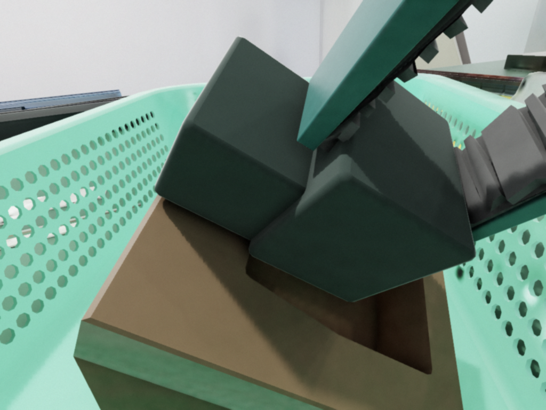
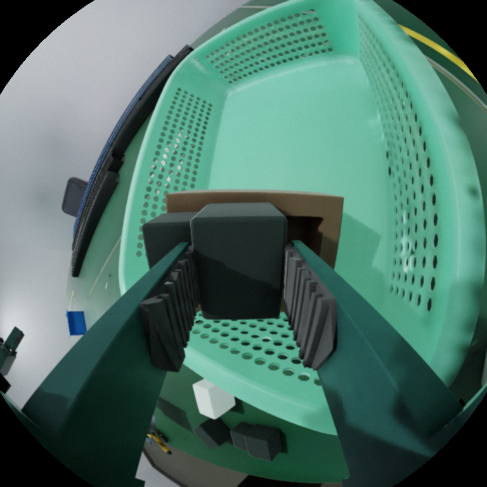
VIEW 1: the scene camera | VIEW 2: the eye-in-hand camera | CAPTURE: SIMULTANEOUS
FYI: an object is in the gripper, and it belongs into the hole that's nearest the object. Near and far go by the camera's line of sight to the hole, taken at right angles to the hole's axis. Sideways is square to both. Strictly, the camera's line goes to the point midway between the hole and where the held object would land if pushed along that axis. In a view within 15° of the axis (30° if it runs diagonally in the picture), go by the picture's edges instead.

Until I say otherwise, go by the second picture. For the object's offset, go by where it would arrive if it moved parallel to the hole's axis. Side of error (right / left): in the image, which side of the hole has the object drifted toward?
Left

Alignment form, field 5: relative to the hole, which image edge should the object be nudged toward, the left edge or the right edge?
Right edge

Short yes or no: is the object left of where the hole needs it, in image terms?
Yes

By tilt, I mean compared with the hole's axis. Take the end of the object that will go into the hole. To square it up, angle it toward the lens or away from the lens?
Away from the lens

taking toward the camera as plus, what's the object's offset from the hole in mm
+7.0 mm

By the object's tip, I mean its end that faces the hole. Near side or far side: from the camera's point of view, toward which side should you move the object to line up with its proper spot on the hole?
Far side
